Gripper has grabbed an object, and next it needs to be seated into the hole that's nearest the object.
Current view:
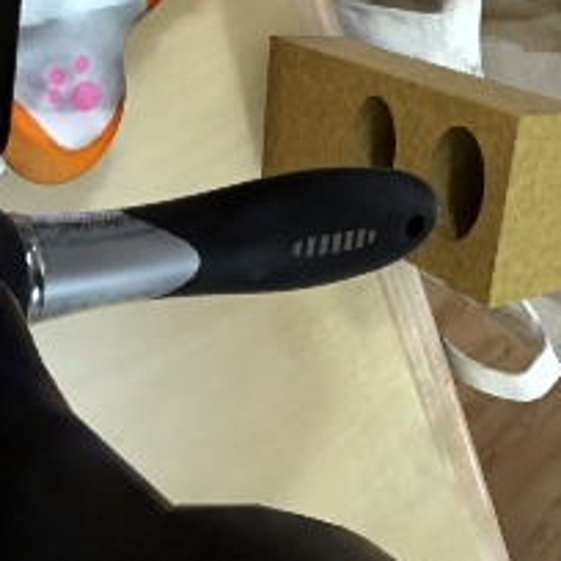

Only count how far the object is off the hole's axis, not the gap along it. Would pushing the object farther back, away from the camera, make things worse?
No
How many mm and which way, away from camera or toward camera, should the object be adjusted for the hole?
2.4 mm away from the camera.
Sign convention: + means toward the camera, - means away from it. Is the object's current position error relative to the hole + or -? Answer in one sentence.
The error is +.
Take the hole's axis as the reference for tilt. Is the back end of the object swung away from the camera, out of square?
No
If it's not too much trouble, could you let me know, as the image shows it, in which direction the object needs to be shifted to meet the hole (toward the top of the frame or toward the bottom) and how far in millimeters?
Toward the top of the frame, 6.4 mm
